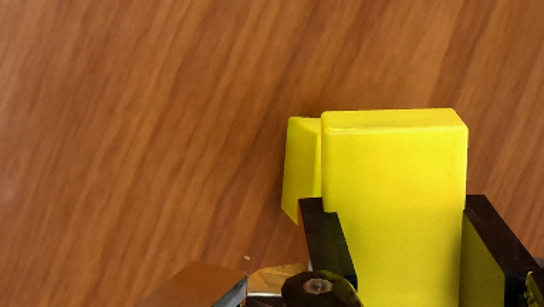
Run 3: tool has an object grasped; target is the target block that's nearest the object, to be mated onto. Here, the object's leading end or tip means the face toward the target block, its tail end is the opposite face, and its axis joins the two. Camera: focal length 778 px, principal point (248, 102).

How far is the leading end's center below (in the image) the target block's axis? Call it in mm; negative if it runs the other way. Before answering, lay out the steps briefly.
Leading end at (384, 238), target block at (363, 189)
Gap along the axis ≈ 35.7 mm
Pushed straight on, it lands at (334, 197)
Its miss has a component of 6.4 px toward the bottom of the picture
Scale that way ≈ 3.61 px/mm
Offset = 6.4 / 3.61 = 1.8 mm
So: 1.8

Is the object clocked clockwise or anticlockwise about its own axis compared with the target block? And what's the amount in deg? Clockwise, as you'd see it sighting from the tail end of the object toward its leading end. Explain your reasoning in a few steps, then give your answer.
Across its leading end, its midline runs from (320, 240) to (449, 236)
Matched to the target block, that would run from (321, 232) to (448, 244)
So it's rolled about 8° anticlockwise
So: anticlockwise, 8°

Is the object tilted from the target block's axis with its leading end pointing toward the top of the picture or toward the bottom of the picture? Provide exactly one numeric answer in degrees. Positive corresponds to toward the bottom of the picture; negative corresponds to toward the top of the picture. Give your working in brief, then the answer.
Leading end at (384, 238)
10 mm back along its center line: (393, 258)
If it were straight, that would be at (402, 253)
The difference has a component of 4.5 px toward the bottom of the picture
At about 4.54 px/mm, that's 4.5 / 4.54 = 1.0 mm
Its tail end leans asin(1.0 / 10) = 6° that way, so its leading end points toward the top of the picture
So: -6

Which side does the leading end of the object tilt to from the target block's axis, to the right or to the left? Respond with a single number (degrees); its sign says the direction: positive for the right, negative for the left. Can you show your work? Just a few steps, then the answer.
Leading end at (384, 238)
10 mm back along its center line: (393, 258)
If it were straight, that would be at (402, 253)
The difference has a component of 9.1 px to the left
At about 4.43 px/mm, that's 9.1 / 4.43 = 2.1 mm
Its tail end leans asin(2.1 / 10) = 12° that way, so its leading end points to the right
So: 12

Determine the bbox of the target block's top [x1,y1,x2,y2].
[306, 132, 419, 243]

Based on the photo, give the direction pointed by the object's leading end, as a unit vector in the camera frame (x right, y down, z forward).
[-0.01, -0.24, 0.97]

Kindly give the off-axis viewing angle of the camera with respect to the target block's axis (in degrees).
25°

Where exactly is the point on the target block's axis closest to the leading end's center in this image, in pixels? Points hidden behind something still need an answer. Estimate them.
(419, 228)
